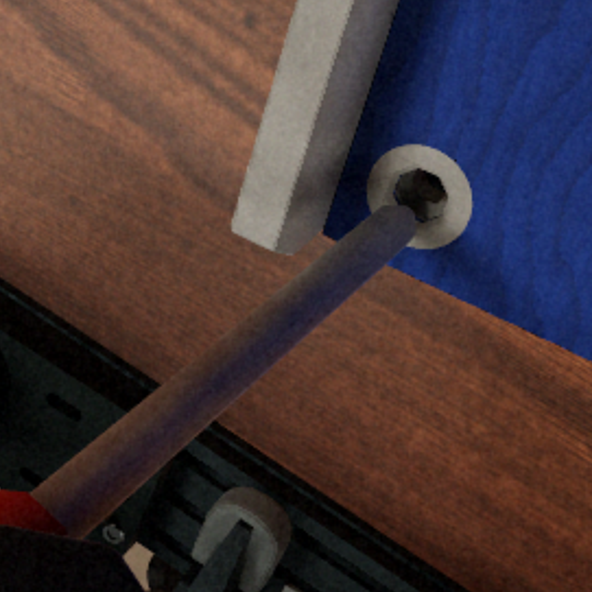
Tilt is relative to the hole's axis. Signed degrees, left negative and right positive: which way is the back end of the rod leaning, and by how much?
-2°

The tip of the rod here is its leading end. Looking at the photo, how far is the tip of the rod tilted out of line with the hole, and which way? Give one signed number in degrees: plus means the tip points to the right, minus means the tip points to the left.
2°

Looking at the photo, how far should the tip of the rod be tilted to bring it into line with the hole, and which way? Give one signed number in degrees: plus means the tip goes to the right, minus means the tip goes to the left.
-2°

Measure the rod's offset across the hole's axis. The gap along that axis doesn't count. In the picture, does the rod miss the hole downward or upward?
It misses downward in the picture.

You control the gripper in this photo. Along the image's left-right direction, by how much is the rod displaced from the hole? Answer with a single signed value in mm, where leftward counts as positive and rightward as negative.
+1.0 mm
